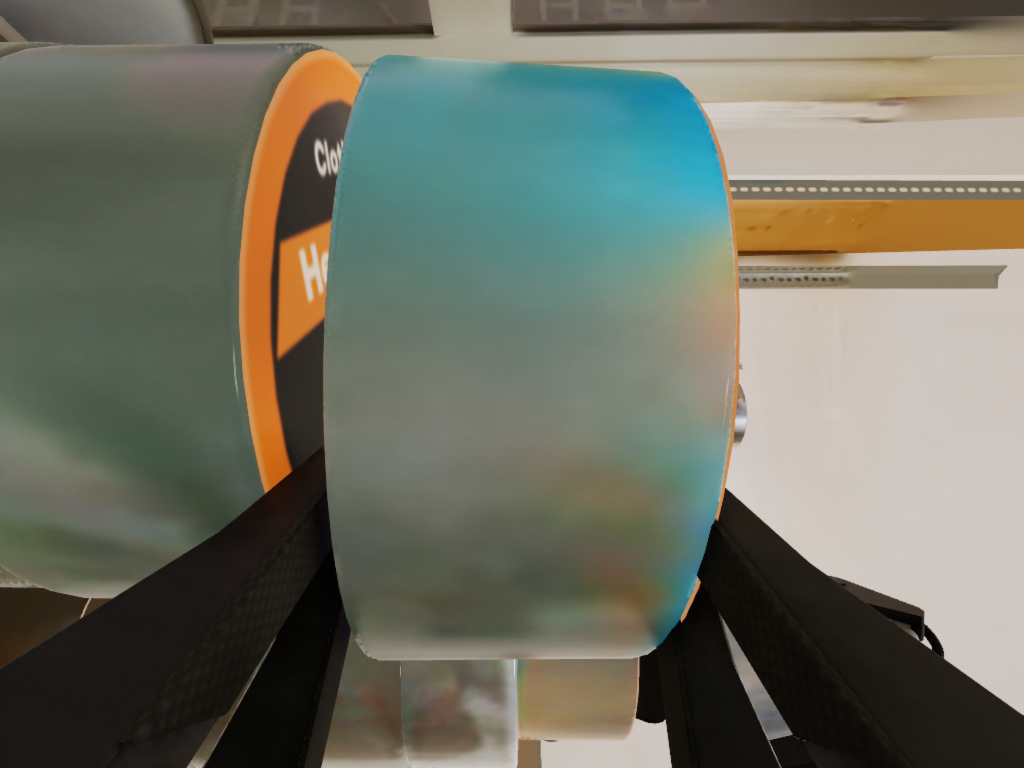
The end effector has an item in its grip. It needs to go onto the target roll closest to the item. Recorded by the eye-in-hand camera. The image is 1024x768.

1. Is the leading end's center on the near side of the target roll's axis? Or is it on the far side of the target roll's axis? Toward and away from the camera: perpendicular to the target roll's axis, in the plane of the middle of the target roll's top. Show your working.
Leading end at (400, 368), target roll at (372, 336)
Gap along the axis ≈ 9.0 mm
Pushed straight on, it lands at (363, 368)
Its miss has a component of 10.1 px to the near side
Scale that way ≈ 1.2 px/mm
Offset = 10.1 / 1.2 = 8.4 mm
Final answer: near side

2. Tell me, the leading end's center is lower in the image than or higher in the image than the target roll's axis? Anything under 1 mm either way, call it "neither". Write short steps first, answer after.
Leading end at (400, 368), target roll at (372, 336)
Gap along the axis ≈ 9.0 mm
Pushed straight on, it lands at (363, 368)
Its miss has a component of 31.7 px toward the bottom of the picture
Scale that way ≈ 4.03 px/mm
Offset = 31.7 / 4.03 = 7.9 mm
Final answer: lower

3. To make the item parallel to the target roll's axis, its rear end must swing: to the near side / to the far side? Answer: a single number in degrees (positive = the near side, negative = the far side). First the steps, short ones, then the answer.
Leading end at (400, 368)
50 mm back along its center line: (604, 374)
If it were straight, that would be at (608, 369)
The difference has a component of 2.8 px to the far side
At about 0.69 px/mm, that's 2.8 / 0.69 = 4.1 mm
Its rear end leans asin(4.1 / 50) = 5° that way, so its leading end points to the near side
Final answer: +5

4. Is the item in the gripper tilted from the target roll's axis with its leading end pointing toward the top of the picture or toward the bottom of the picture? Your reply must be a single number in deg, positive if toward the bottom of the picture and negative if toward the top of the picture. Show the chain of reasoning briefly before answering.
Leading end at (400, 368)
50 mm back along its center line: (604, 374)
If it were straight, that would be at (608, 369)
The difference has a component of 5.8 px toward the bottom of the picture
At about 4.11 px/mm, that's 5.8 / 4.11 = 1.4 mm
Its rear end leans asin(1.4 / 50) = 2° that way, so its leading end points toward the top of the picture
Final answer: -2
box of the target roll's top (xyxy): [240, 46, 420, 597]
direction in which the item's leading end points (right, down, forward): [-1.00, -0.03, -0.06]
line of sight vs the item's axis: 81°
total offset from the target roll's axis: 11.5 mm
